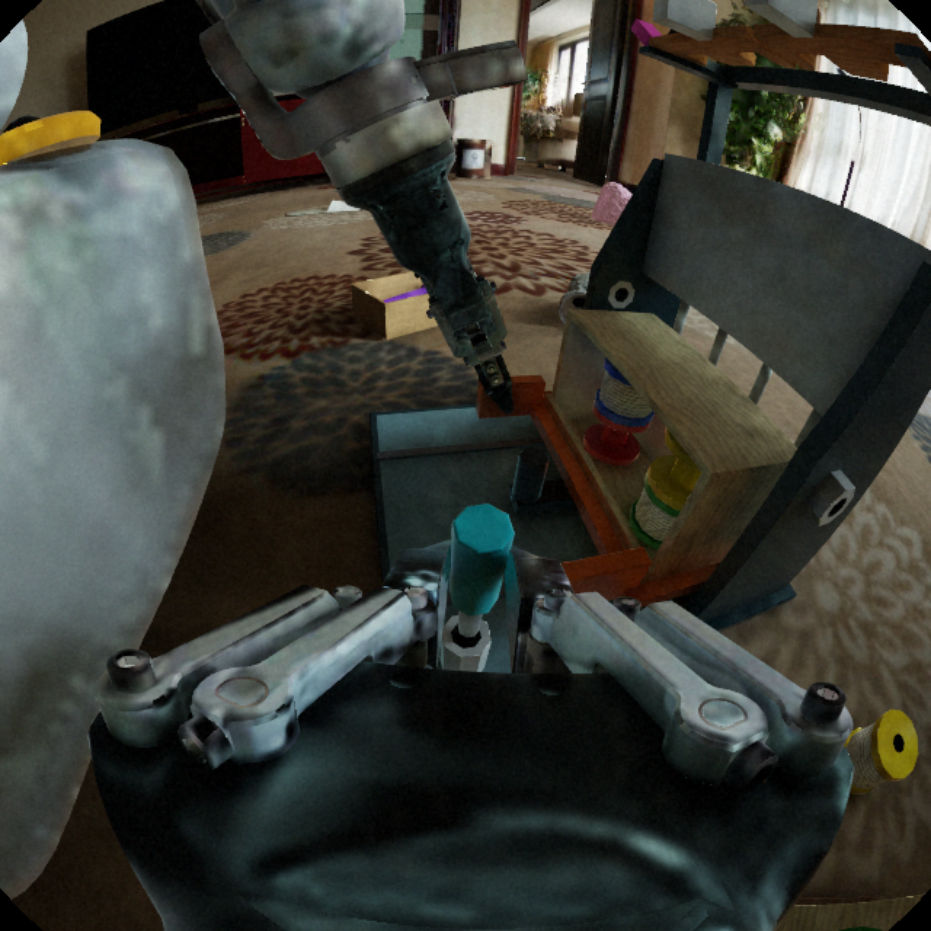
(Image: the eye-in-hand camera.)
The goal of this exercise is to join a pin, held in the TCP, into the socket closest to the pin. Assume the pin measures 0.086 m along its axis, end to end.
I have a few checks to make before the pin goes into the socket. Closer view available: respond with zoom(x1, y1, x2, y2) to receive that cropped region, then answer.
zoom(400, 550, 550, 700)
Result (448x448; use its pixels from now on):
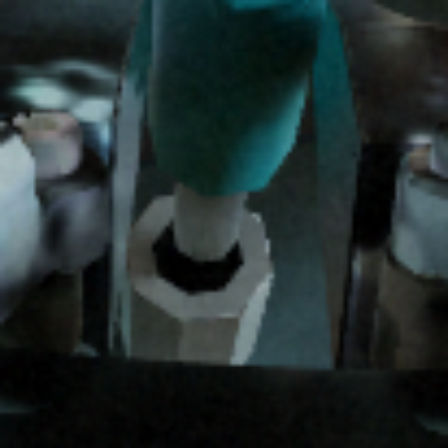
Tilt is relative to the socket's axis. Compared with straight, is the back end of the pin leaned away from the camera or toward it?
Toward the camera
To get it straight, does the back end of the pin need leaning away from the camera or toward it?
Away from the camera
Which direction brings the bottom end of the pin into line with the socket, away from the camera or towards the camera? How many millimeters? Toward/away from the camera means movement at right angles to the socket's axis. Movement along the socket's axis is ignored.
Towards, 0.4 mm
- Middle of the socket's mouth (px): (197, 254)
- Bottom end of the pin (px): (202, 246)
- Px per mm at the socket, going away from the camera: 5.8
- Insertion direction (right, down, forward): [-0.05, 0.74, 0.68]
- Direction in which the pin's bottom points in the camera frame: [-0.05, 0.68, 0.74]
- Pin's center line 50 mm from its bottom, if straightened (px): (227, 69)
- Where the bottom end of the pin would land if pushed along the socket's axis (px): (202, 252)
